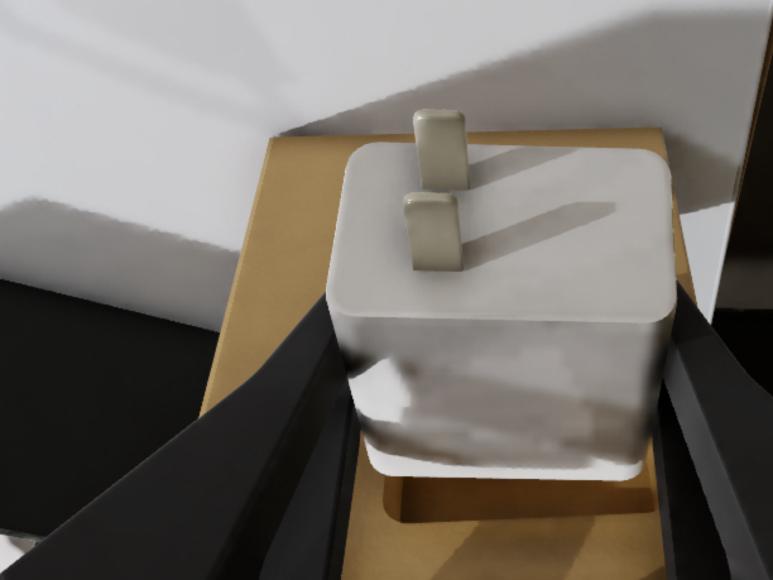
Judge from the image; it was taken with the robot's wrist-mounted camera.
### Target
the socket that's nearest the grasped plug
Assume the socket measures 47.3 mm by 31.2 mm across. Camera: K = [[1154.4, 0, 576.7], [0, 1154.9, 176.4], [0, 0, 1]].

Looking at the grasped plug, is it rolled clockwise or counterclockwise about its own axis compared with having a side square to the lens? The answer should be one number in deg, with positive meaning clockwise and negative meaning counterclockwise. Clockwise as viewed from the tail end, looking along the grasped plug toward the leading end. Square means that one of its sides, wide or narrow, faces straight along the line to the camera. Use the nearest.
4.0
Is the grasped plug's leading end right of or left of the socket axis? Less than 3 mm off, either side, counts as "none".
none
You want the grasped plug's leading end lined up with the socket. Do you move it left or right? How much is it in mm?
2 mm right
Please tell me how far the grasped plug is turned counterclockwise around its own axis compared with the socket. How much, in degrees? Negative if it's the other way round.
-3.6
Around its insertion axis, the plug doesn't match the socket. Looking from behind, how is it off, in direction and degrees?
Clockwise by 3.6°
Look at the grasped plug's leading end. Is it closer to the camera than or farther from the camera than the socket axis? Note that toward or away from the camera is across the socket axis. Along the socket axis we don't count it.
Closer
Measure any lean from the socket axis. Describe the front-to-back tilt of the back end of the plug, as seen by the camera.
Leaning toward the camera
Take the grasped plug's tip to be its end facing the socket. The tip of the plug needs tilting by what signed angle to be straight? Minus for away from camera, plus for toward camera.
+14.6°
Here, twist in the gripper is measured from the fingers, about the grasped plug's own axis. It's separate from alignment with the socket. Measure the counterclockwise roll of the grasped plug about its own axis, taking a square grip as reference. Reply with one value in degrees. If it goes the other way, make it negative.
-1.6
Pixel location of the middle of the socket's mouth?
(525, 441)
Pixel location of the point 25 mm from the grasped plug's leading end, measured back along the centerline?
(508, 321)
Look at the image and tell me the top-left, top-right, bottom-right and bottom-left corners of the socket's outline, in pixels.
(393, 377), (652, 368), (674, 511), (380, 524)
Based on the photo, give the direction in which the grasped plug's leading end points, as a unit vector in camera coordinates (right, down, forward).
[-0.03, 0.61, 0.79]
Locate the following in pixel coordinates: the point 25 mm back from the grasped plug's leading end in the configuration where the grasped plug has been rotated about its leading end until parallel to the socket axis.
(506, 287)
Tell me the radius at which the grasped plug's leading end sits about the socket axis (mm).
3
